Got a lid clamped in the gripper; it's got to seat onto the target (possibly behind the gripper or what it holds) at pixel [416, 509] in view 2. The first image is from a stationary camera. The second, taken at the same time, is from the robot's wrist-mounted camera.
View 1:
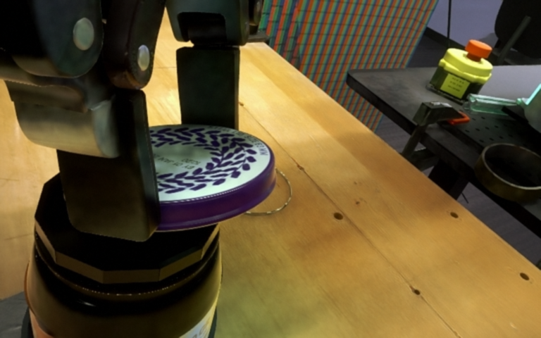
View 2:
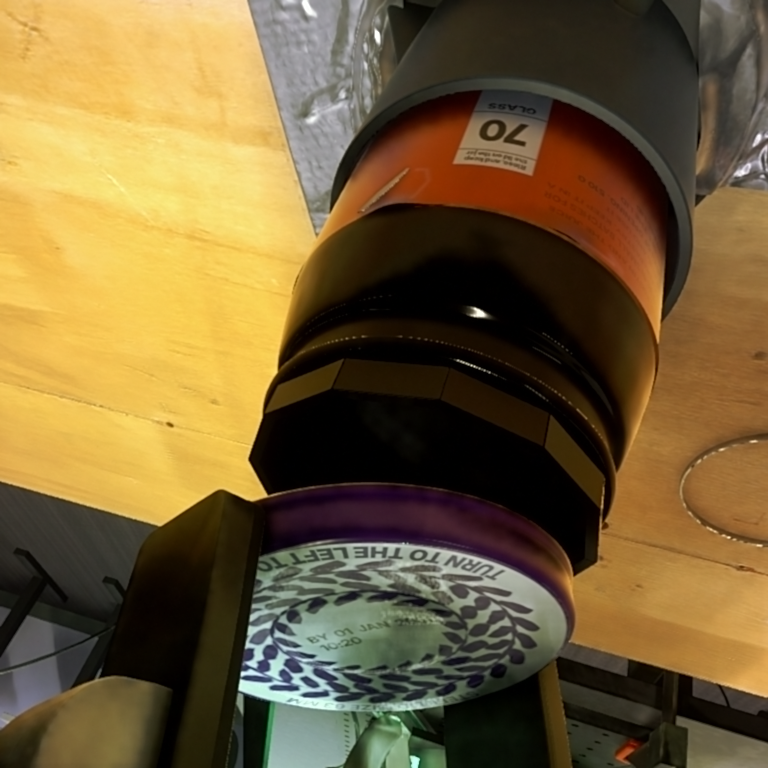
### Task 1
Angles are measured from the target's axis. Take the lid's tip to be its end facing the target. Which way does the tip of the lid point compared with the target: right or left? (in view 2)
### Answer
Left
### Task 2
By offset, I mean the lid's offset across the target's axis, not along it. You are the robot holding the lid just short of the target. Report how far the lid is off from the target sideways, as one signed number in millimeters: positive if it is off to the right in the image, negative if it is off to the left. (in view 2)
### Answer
-3.2 mm
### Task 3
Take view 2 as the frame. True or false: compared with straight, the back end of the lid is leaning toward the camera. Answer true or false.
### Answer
true
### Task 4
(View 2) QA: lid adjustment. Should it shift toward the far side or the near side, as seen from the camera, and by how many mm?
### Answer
Near side, 12.1 mm
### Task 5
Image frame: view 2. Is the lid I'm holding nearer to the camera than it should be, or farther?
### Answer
It's farther than it should be.
